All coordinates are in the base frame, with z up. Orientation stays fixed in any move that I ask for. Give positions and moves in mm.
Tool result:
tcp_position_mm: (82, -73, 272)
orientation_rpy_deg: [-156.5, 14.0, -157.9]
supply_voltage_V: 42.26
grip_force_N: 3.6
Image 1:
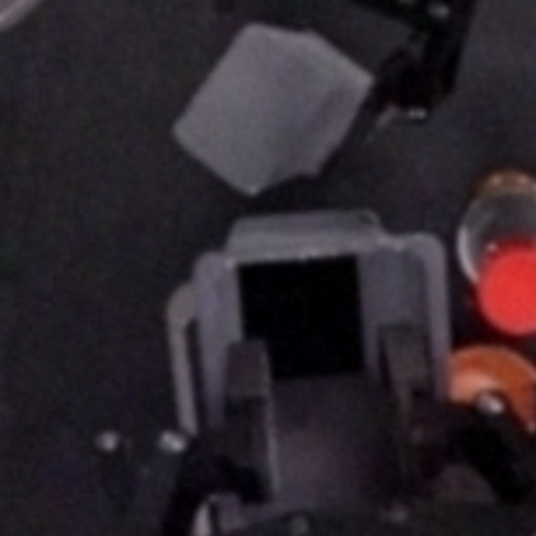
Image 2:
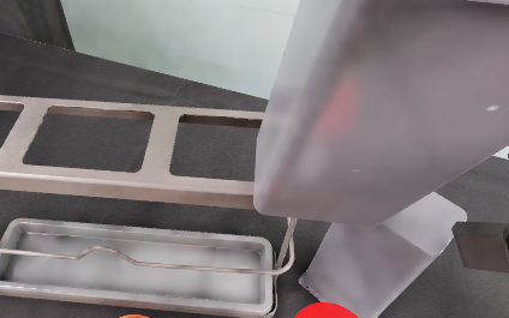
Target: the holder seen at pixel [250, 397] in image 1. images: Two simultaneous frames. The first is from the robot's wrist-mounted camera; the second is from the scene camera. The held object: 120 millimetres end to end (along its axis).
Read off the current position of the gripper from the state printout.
(82, -73, 272)
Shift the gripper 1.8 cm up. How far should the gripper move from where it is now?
(0, 0, 18)
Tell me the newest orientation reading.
[-156.5, 14.0, -157.9]
